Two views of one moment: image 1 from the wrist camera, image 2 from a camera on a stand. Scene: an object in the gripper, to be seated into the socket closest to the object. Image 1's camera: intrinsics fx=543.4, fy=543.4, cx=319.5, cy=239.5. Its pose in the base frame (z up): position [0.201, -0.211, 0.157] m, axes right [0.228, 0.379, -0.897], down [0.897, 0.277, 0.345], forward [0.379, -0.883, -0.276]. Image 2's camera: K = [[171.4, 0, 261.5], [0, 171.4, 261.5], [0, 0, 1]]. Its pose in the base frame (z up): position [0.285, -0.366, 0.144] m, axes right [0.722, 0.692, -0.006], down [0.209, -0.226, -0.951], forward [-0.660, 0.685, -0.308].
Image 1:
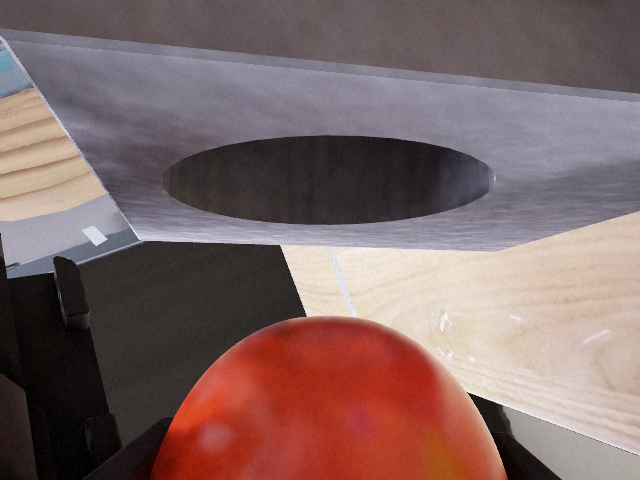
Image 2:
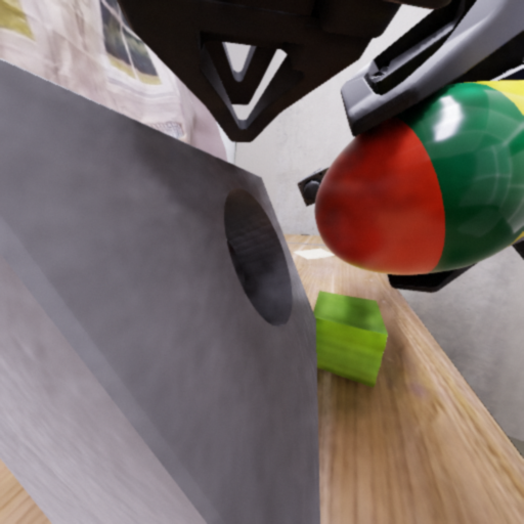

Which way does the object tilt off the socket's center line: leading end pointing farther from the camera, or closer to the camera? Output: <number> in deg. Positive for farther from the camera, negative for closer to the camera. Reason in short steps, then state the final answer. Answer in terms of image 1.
If it were straight, the object would be seen about 88° from end-on
It's seen about 88° from end-on
Its back end leans 88 - 88 = 0°
Answer: 0
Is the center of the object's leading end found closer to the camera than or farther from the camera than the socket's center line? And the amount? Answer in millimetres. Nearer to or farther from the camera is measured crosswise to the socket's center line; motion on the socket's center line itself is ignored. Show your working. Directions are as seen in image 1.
Image 1: leading end at x=327, y=315, socket at x=327, y=193
Image 2: leading end at x=317, y=229, socket at x=267, y=255
Let g be the gap along the axis, d the offset away from image 1's camera, and s the offset to the right in image 1
s ≈ 0.0 mm
In image 1 it looks 21.3 mm out along the axis: 0.97 g + 0.25 d = 21.3
In image 2 it looks 25.6 mm out along the axis: 0.94 g - 0.3 d + 0.13 s = 25.6
Solving: g = 24.3 mm, d = -9.1 mm
Answer: 9.1 mm closer
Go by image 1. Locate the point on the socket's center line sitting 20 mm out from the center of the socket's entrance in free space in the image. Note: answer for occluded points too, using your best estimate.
x=327, y=294
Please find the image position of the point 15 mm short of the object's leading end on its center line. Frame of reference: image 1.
x=327, y=404
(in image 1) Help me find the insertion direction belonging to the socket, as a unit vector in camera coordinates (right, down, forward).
[0.00, -0.99, 0.17]
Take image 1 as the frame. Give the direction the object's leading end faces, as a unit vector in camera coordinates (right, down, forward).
[0.00, -0.98, 0.17]
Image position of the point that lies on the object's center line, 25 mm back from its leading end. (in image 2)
x=379, y=207
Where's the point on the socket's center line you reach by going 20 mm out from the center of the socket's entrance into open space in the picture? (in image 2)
x=309, y=240
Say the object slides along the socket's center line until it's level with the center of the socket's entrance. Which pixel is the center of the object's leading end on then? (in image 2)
x=270, y=246
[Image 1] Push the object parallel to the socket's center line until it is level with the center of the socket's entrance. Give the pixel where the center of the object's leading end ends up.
x=327, y=180
